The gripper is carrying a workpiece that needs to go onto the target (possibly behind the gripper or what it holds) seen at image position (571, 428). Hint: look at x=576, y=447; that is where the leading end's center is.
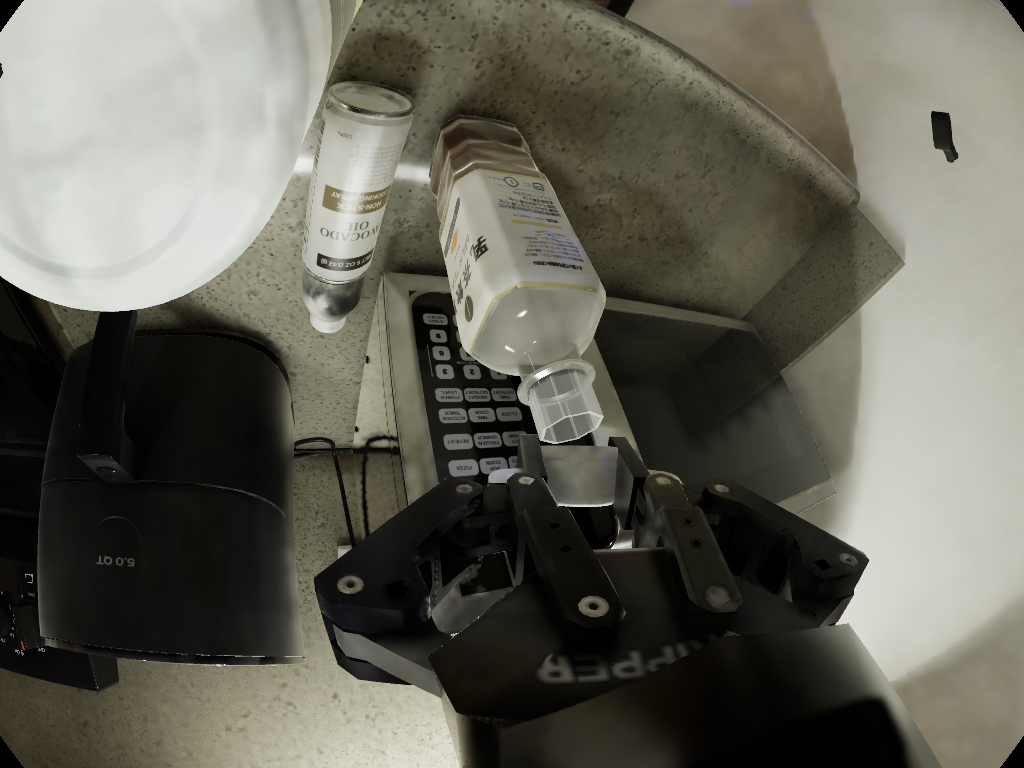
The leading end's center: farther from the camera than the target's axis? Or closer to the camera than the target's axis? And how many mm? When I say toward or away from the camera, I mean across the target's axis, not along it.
Farther, 0.4 mm
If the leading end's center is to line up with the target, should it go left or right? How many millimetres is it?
Right, 0.4 mm
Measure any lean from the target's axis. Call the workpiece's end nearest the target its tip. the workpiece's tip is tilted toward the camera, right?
yes
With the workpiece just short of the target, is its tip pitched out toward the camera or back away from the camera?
Out toward the camera
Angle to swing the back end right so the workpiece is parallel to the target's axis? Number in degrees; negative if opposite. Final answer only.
20
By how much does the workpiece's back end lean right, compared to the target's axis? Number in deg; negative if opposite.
-20
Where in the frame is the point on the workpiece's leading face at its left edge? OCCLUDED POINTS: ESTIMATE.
x=535, y=446
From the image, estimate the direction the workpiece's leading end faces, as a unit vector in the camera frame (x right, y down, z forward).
[0.04, -0.98, 0.18]
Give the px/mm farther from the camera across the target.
0.9
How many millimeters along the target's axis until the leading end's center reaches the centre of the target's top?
7.6 mm
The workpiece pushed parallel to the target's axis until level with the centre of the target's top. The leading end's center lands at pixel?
x=570, y=429
